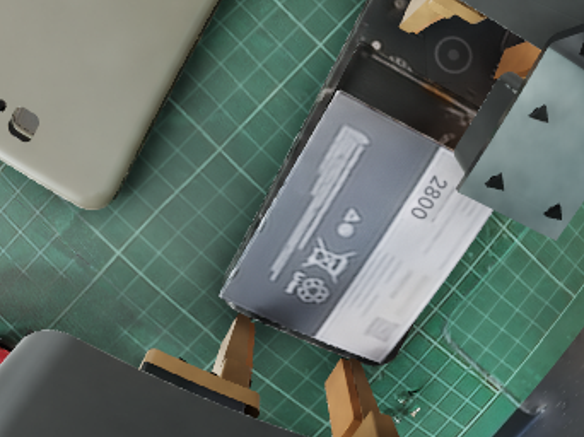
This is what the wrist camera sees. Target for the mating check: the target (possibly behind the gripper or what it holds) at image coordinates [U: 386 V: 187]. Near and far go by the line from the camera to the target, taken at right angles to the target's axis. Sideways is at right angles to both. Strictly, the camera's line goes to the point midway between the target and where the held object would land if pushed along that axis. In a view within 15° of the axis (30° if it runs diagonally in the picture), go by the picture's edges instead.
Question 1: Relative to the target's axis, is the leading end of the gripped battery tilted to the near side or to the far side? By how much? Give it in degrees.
far side, 1°
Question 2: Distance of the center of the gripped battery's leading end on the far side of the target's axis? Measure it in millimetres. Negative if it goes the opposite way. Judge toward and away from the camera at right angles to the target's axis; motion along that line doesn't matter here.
-5
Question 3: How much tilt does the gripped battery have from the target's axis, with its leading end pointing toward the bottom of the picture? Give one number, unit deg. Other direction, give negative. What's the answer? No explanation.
-20
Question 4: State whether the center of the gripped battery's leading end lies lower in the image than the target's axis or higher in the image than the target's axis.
lower
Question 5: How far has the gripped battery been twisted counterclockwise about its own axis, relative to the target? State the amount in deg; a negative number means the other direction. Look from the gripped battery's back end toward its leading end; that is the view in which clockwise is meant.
0
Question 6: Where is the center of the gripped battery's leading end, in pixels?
(361, 240)
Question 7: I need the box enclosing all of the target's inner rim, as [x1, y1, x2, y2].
[249, 38, 506, 324]
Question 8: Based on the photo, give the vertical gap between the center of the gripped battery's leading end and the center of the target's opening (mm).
18 mm
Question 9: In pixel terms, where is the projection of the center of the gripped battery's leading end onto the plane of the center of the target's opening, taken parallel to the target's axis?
(347, 230)
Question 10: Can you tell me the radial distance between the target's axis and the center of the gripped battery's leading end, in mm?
20 mm
